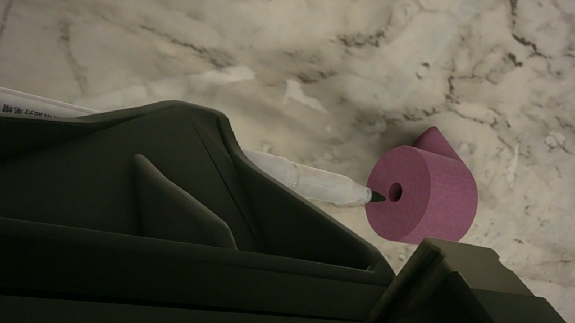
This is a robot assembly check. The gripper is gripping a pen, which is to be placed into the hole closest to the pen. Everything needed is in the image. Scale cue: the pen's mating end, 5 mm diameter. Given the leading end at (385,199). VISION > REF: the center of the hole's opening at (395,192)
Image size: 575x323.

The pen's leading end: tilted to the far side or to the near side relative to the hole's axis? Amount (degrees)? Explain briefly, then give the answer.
Leading end at (385,199)
30 mm back along its center line: (301,181)
If it were straight, that would be at (301,180)
The difference has a component of 0.2 px to the near side
At about 1.94 px/mm, that's 0.2 / 1.94 = 0.1 mm
Its rear end leans asin(0.1 / 30) = 0° that way
Answer: 0°

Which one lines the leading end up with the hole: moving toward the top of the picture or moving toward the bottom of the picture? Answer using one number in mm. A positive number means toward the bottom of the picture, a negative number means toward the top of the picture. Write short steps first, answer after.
Leading end at (385,199), hole at (395,192)
Gap along the axis ≈ 6.2 mm
Pushed straight in, it lands at (400,202)
Its miss has a component of 8.8 px toward the bottom of the picture
Scale that way ≈ 3.26 px/mm
Offset = 8.8 / 3.26 = 2.7 mm
Answer: -2.7

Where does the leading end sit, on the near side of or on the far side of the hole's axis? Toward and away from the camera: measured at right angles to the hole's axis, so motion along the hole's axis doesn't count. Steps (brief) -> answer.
Leading end at (385,199), hole at (395,192)
Gap along the axis ≈ 6.2 mm
Pushed straight in, it lands at (400,202)
Its miss has a component of 7.2 px to the near side
Scale that way ≈ 2.23 px/mm
Offset = 7.2 / 2.23 = 3.2 mm
Answer: Near side

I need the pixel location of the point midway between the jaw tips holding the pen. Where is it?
(142,134)

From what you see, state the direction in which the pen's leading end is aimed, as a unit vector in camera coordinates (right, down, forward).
[0.84, 0.20, 0.50]

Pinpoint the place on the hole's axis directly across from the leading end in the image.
(380,188)
